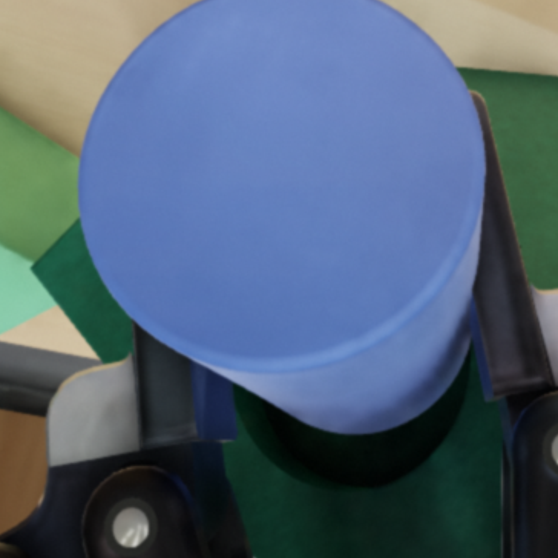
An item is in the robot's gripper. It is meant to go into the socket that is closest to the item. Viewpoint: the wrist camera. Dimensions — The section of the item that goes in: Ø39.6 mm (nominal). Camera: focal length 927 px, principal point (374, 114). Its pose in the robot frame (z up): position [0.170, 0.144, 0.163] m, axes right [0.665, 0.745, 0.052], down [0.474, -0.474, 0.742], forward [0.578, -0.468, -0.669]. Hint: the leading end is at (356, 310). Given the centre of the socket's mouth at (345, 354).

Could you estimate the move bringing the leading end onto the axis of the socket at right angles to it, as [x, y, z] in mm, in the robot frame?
[-0.2, -5.4, 5.4]
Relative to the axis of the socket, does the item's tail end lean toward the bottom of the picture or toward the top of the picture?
up
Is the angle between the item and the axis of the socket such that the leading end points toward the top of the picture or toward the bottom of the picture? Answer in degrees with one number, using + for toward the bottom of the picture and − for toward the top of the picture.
8
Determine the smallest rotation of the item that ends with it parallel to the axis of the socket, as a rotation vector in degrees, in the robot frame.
[5, 1, 10]
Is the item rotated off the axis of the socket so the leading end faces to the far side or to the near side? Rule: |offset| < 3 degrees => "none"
far side
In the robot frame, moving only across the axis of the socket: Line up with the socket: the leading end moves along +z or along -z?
+z
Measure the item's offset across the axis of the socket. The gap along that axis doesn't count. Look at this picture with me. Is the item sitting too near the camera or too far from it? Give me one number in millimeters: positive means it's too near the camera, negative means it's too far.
+1.4 mm
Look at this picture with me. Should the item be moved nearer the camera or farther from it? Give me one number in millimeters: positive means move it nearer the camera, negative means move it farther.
-1.4 mm
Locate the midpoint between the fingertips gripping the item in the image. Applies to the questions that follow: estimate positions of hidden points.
(310, 133)
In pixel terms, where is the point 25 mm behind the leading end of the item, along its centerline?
(340, 273)
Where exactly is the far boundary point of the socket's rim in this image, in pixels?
(237, 312)
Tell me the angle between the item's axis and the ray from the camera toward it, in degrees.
13
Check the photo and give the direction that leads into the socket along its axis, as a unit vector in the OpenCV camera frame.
[0.25, 0.32, 0.91]
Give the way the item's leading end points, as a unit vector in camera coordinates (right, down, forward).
[0.07, 0.40, 0.91]
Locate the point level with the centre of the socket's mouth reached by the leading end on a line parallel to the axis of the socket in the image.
(368, 315)
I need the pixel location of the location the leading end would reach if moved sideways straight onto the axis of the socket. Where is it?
(332, 350)
